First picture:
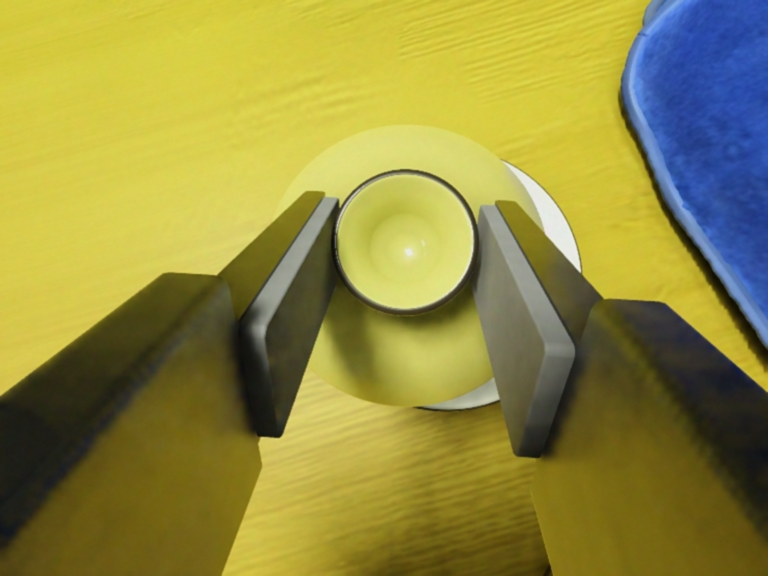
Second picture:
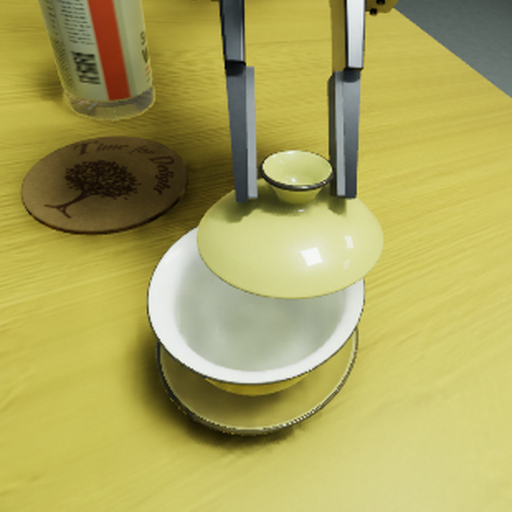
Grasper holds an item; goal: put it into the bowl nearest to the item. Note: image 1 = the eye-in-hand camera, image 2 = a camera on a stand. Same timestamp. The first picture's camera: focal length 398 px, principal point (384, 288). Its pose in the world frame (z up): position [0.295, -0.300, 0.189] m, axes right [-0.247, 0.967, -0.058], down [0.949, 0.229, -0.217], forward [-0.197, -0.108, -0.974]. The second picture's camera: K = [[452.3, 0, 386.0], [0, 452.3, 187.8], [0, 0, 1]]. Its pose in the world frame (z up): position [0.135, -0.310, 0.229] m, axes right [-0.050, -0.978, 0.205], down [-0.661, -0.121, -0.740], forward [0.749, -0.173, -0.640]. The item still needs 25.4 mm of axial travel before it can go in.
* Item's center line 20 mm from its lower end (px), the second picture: (296, 193)
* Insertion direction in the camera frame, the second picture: [-0.20, 0.74, 0.64]
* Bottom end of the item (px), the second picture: (294, 232)
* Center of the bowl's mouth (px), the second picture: (262, 282)
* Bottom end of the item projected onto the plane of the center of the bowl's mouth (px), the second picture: (290, 270)
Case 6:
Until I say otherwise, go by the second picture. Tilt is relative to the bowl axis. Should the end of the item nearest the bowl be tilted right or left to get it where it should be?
left
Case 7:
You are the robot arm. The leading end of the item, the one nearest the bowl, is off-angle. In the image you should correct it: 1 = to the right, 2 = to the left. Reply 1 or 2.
2
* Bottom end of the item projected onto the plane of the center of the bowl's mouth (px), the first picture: (404, 284)
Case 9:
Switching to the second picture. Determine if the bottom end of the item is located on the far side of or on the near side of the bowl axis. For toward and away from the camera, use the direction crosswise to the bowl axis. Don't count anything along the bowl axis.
Far side
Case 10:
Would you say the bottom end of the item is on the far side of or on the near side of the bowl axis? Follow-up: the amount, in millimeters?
7.1 mm to the far side
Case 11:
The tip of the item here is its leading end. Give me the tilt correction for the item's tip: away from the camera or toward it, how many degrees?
Away from the camera, 8°
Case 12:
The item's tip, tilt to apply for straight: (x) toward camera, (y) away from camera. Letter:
y
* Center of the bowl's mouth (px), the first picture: (442, 269)
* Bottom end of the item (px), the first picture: (404, 262)
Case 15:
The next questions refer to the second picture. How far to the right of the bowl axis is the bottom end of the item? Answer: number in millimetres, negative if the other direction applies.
11.5
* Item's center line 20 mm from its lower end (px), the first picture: (404, 251)
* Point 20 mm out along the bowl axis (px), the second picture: (264, 252)
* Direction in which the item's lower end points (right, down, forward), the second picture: [-0.15, 0.83, 0.53]
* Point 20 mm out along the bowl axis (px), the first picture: (448, 250)
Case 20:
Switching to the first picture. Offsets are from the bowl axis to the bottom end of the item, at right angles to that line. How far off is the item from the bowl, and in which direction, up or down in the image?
4.9 mm down
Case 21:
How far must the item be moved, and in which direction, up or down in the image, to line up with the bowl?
4.9 mm up
